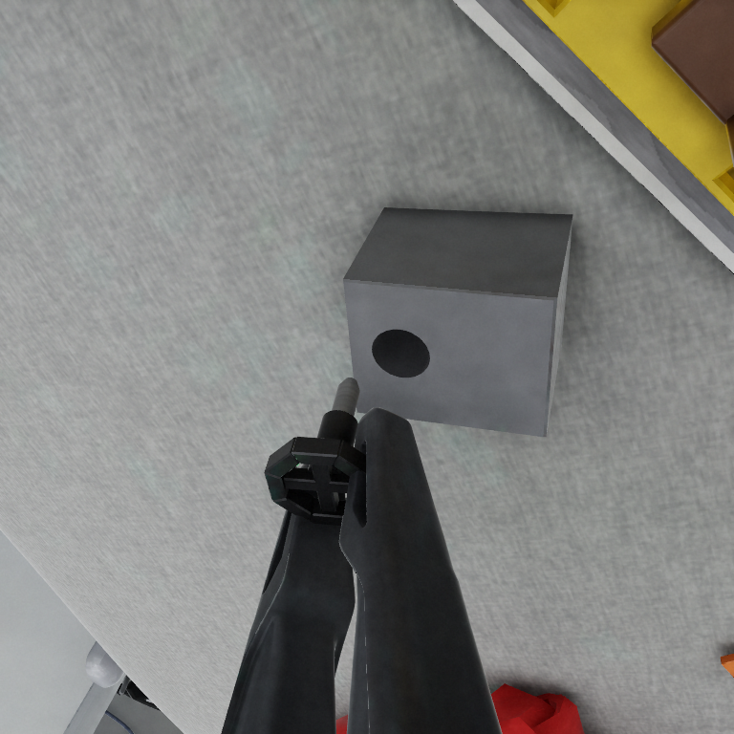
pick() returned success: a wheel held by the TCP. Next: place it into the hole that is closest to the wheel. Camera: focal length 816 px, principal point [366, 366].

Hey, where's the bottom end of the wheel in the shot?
[351, 381]
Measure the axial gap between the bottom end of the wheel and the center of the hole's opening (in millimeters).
15.3
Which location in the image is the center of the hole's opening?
[400, 354]
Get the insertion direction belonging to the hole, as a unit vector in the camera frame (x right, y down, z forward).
[0.28, -0.60, 0.75]
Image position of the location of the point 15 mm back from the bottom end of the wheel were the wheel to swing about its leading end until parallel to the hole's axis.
[327, 430]
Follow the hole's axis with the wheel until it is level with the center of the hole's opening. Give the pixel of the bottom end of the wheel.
[371, 337]
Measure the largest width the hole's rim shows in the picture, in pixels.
60
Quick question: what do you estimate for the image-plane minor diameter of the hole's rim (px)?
46
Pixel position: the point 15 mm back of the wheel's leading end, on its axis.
[336, 437]
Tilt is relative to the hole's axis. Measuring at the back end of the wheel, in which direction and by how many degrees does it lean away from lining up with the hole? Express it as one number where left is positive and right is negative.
-8°
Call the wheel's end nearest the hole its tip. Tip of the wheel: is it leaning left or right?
Left.
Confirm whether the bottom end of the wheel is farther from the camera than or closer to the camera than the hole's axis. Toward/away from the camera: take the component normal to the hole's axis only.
closer
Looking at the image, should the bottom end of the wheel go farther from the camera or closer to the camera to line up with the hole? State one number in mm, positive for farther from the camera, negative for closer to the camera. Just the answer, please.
0.9
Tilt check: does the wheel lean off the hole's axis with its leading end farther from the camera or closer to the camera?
closer
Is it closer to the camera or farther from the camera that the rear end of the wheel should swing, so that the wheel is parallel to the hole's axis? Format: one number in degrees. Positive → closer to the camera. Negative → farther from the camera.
3
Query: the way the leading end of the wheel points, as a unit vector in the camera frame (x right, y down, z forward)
[0.17, -0.68, 0.71]
